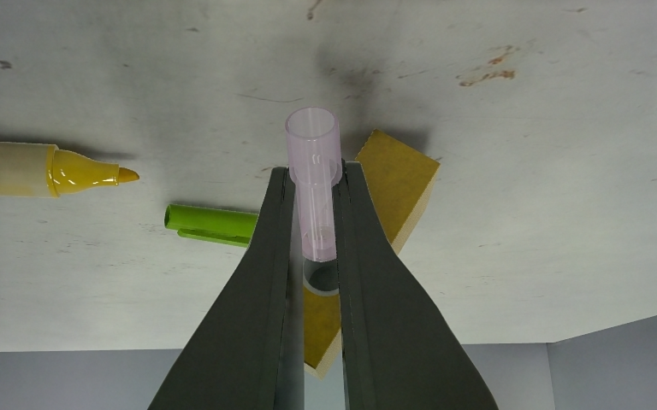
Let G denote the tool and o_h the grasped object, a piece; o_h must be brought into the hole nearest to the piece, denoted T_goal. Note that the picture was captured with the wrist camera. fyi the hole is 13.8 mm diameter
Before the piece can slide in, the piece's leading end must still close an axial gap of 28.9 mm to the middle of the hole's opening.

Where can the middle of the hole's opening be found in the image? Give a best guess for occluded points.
(326, 268)
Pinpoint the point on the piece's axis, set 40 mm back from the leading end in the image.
(311, 121)
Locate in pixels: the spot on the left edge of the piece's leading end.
(296, 243)
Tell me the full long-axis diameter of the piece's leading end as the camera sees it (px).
51 px
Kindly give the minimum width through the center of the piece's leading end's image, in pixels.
38 px
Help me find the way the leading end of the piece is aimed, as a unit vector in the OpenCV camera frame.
[0.05, 0.69, 0.72]
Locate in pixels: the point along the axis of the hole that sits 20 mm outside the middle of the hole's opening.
(323, 251)
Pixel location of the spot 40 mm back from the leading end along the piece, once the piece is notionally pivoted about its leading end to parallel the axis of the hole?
(314, 188)
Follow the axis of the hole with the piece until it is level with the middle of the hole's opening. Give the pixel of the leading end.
(326, 268)
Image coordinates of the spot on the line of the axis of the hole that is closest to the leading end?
(322, 242)
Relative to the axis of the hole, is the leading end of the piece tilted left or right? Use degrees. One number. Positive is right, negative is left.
1
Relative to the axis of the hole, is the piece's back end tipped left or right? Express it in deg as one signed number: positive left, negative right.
1
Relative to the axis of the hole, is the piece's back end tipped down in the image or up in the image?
up
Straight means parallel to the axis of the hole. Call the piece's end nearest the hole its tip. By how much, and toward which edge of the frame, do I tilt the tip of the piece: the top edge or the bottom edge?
25° toward the top edge
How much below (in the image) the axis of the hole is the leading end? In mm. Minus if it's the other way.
0.0
